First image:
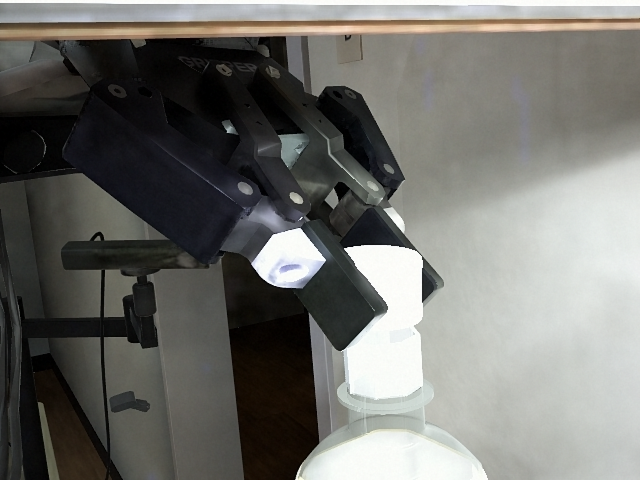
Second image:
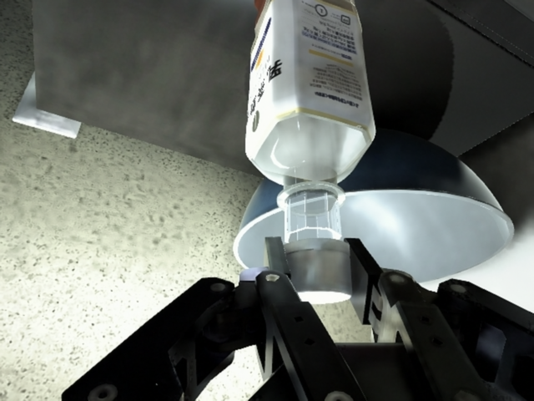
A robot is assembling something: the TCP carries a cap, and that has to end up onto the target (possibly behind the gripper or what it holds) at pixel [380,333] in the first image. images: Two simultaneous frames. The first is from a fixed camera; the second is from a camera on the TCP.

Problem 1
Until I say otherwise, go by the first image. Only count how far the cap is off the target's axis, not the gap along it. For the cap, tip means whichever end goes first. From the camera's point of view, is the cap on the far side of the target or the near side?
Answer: The far side

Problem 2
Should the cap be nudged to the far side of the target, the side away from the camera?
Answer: No

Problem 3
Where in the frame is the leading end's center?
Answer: (374, 316)

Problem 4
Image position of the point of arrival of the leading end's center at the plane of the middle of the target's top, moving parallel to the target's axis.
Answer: (375, 332)

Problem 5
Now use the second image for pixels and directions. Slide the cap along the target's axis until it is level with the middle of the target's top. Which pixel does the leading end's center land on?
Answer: (313, 237)

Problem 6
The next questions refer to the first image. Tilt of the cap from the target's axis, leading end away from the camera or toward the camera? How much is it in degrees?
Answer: away, 1 degree

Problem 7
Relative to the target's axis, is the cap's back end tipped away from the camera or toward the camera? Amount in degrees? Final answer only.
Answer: toward, 1 degree

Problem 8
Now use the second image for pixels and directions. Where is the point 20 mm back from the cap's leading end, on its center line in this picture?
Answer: (316, 294)

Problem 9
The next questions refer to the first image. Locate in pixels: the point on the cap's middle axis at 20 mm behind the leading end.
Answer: (375, 258)

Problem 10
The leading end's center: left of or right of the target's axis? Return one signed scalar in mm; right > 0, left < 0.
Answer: -1.5

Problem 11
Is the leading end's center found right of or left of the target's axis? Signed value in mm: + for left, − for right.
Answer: 1.5

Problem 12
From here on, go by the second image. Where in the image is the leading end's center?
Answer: (313, 249)

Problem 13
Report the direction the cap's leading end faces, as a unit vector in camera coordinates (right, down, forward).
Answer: [0.00, -0.90, 0.43]

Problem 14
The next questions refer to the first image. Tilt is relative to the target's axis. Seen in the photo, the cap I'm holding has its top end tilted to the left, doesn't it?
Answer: No

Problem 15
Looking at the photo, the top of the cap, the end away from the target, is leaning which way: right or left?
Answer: right

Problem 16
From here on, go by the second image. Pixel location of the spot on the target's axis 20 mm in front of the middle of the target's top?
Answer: (314, 281)

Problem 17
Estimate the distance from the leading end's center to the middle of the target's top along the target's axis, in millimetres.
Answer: 5.7 mm

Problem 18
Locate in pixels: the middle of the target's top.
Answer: (312, 239)
